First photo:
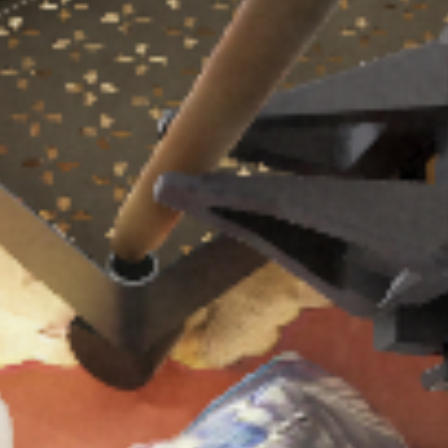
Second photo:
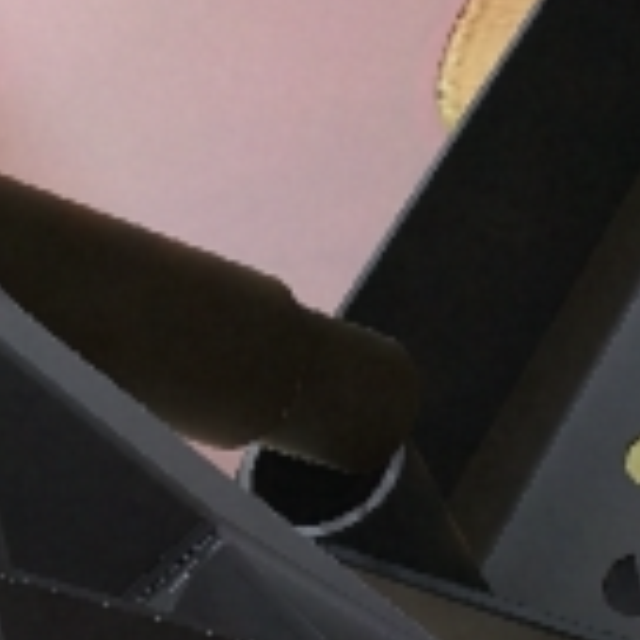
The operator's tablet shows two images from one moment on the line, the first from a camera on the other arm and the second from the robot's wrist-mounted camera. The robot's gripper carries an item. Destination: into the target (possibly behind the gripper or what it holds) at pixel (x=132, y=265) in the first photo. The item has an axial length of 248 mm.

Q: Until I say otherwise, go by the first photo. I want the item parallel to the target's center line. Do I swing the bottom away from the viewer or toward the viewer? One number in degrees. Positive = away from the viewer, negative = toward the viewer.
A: -27.0

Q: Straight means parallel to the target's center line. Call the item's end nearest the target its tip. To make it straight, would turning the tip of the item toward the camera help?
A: Yes

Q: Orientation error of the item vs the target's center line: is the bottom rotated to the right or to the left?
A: Left

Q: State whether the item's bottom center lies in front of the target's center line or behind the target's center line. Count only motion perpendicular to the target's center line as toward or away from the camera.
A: Behind

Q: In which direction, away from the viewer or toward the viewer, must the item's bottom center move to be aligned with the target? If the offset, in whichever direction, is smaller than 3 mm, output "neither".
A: Toward
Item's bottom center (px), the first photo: [130, 242]
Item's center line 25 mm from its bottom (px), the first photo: [145, 220]
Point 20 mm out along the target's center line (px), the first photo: [133, 222]
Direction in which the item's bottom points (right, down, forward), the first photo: [-0.21, 0.25, 0.95]
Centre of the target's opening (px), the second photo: [320, 464]
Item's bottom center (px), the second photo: [368, 404]
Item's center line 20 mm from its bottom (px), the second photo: [219, 353]
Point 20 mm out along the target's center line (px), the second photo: [237, 332]
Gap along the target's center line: 3.6 mm
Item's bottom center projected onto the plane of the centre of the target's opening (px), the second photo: [382, 427]
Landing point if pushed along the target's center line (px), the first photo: [130, 250]
